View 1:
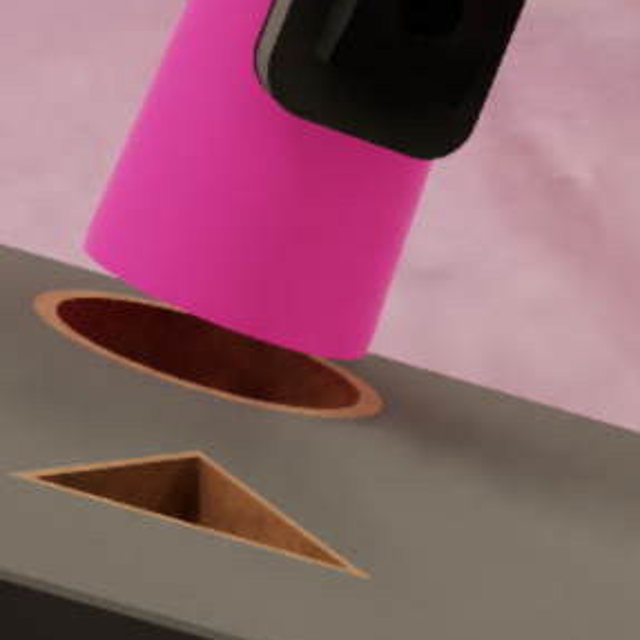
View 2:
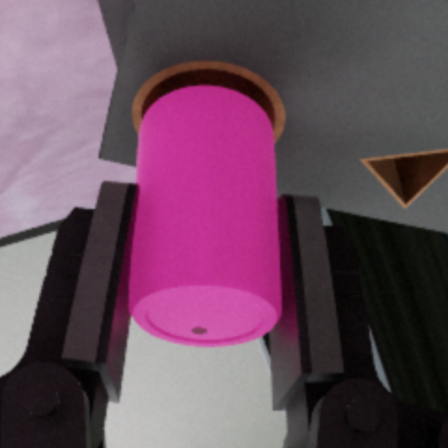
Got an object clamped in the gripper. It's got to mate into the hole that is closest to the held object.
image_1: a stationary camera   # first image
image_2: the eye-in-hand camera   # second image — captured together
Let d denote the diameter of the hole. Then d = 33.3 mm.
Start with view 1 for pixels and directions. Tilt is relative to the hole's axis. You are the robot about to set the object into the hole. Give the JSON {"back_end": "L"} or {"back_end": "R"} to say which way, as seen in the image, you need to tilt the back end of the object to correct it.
{"back_end": "L"}
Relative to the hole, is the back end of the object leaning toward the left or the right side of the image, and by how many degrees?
Toward the right side, 4 degrees
